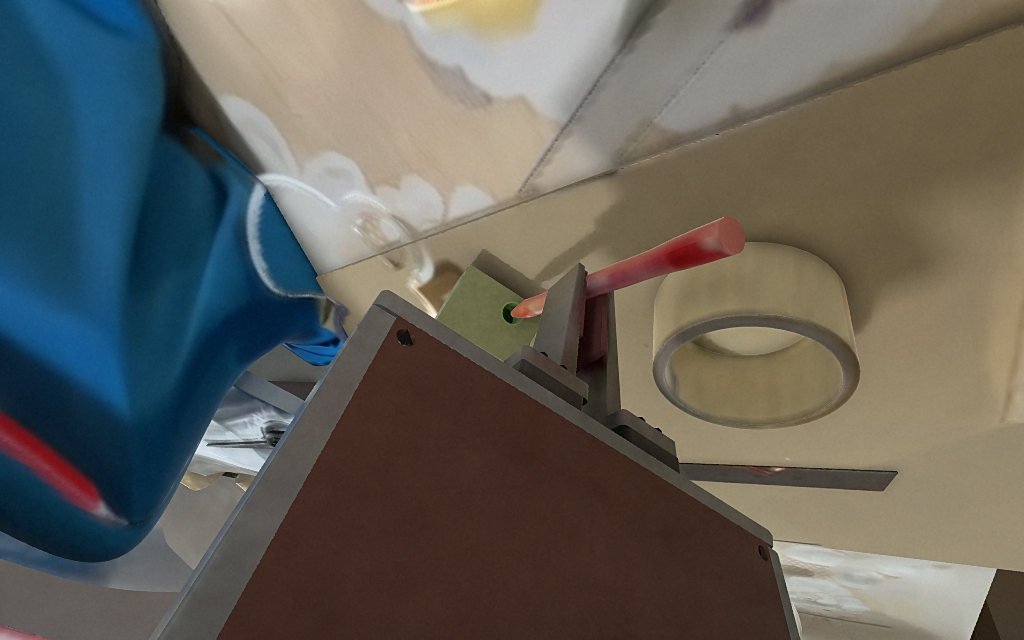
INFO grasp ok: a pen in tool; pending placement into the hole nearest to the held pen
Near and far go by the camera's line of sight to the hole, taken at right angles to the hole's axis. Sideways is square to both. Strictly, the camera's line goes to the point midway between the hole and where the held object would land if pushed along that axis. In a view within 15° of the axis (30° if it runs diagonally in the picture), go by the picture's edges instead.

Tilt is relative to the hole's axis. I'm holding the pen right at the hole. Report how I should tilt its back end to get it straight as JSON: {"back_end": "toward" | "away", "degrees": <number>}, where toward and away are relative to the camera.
{"back_end": "toward", "degrees": 8.3}
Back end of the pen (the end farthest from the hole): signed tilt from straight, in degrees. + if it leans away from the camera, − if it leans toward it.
8.3°
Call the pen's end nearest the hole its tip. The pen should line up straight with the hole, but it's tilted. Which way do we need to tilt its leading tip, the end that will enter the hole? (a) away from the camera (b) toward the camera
a
